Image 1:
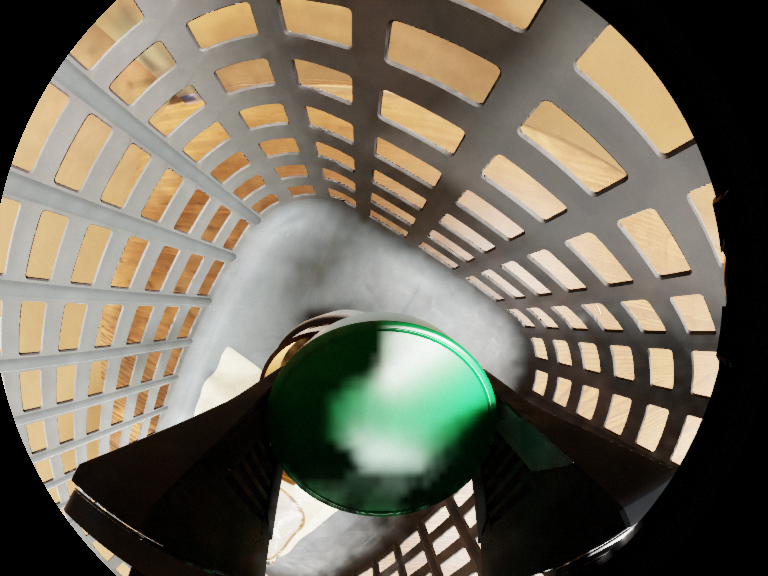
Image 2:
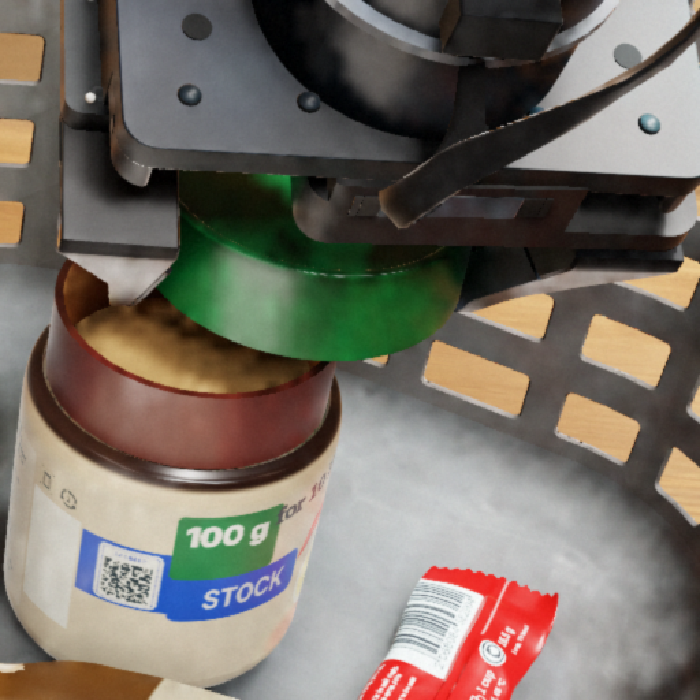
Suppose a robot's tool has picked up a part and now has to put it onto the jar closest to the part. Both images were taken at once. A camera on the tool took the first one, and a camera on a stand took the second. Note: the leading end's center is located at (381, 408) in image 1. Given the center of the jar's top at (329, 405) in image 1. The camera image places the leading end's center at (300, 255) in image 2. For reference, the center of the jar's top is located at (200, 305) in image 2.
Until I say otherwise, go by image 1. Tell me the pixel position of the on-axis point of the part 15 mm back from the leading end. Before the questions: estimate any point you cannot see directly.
(382, 430)
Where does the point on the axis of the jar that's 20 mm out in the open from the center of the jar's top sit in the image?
(319, 429)
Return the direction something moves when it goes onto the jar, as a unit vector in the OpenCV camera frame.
[-0.03, 0.02, 1.00]
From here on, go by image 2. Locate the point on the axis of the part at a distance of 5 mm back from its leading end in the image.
(304, 235)
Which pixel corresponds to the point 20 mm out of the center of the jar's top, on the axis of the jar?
(215, 225)
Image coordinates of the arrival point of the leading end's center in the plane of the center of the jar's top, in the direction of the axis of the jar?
(291, 295)
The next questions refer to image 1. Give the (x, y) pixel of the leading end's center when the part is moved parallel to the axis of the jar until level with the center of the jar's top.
(380, 397)
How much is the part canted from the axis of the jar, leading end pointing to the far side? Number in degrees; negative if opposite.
-1.2
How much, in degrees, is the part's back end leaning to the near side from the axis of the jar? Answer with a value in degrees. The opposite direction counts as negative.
-1.2
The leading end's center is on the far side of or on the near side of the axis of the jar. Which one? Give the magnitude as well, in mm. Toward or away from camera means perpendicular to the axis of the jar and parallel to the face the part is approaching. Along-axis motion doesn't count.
near side, 7.5 mm
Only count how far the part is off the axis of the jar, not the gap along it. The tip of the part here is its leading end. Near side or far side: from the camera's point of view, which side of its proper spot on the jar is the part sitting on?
Near side
